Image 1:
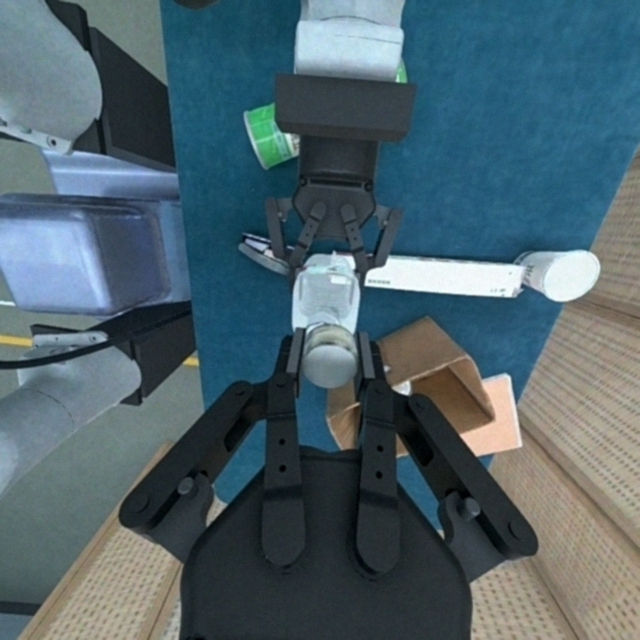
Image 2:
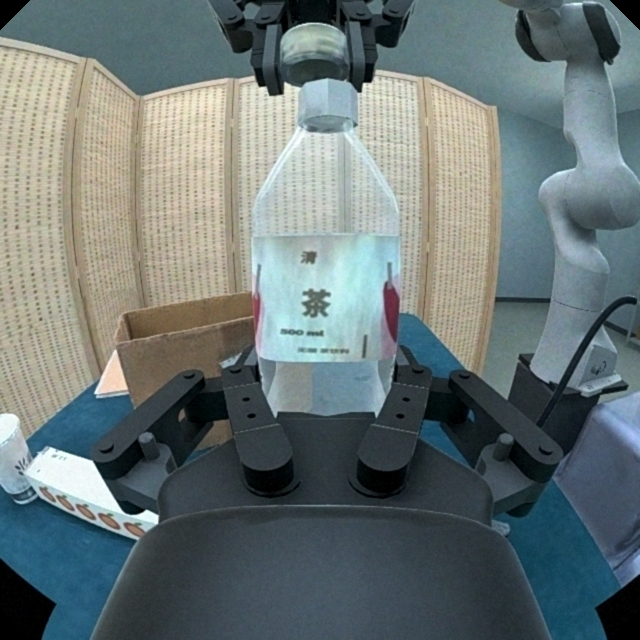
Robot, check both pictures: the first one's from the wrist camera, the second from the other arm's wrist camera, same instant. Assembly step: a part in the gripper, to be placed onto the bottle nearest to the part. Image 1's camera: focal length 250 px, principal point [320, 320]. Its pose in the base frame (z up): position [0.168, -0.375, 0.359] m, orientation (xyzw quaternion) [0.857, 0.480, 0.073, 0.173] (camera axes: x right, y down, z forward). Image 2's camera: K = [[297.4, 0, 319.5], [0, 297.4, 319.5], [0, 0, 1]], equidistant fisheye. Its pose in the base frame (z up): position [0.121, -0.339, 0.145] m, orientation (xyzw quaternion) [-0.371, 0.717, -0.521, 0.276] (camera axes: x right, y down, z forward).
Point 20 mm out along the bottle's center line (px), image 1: [319, 354]
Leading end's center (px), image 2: [314, 73]
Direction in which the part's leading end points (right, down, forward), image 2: [0.03, 0.97, 0.25]
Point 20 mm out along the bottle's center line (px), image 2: [327, 57]
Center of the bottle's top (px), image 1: [320, 339]
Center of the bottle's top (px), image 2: [327, 91]
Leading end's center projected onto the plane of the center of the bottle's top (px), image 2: [314, 91]
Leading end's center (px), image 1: [329, 346]
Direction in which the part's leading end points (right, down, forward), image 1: [0.03, -0.42, 0.91]
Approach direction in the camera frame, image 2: [0.01, 0.95, 0.31]
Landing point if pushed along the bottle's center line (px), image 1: [329, 339]

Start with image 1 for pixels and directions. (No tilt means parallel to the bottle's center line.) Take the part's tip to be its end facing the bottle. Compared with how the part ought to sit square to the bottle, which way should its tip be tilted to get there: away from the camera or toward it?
Away from the camera

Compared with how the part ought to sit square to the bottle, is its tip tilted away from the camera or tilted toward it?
Toward it
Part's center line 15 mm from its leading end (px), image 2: [313, 49]
